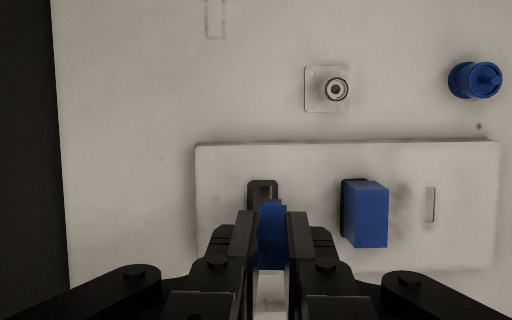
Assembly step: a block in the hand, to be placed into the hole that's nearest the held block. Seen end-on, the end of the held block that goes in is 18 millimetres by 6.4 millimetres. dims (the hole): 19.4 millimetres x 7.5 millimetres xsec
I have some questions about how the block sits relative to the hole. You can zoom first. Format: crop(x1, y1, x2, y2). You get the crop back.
crop(190, 170, 320, 300)
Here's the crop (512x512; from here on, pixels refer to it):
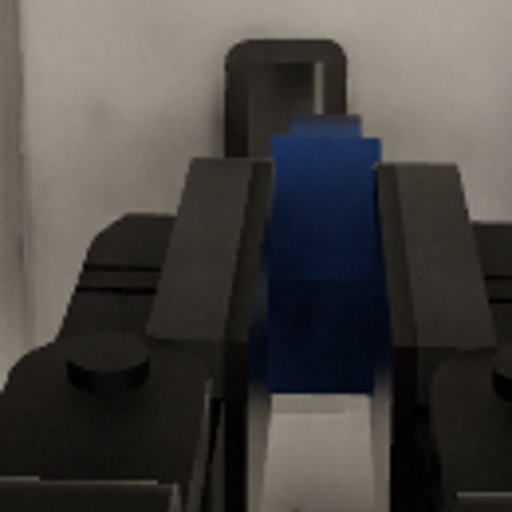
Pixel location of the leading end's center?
[323, 207]
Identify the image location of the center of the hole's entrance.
[286, 160]
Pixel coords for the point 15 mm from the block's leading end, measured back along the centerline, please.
[322, 275]
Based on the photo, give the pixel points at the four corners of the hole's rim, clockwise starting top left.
[246, 62], [325, 60], [325, 257], [248, 259]
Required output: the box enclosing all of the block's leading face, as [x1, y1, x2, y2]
[287, 113, 361, 299]
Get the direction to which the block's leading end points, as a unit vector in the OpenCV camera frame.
[0.04, -0.25, 0.97]
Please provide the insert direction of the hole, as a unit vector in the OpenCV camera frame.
[-0.07, -0.15, 0.99]
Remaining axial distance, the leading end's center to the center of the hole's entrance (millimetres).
10 mm
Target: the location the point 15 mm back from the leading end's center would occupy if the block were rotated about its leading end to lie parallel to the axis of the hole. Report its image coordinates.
[341, 257]
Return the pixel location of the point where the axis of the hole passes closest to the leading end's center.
[294, 187]
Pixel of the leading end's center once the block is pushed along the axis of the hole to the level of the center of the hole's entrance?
[313, 179]
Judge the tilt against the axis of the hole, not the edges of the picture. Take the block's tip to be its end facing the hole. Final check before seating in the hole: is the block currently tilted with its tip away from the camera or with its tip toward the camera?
It is tilted with its tip 3.8° toward the camera.
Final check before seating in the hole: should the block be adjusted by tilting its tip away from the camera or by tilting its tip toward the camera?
It should be adjusted by tilting its tip 3.8° away from the camera.
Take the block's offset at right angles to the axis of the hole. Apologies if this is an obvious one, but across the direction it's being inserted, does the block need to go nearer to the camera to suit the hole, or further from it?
nearer
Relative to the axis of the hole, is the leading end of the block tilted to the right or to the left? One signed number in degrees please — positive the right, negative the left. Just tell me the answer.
7.5
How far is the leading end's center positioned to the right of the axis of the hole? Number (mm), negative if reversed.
2
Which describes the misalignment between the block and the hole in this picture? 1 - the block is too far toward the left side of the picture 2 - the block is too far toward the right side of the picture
2
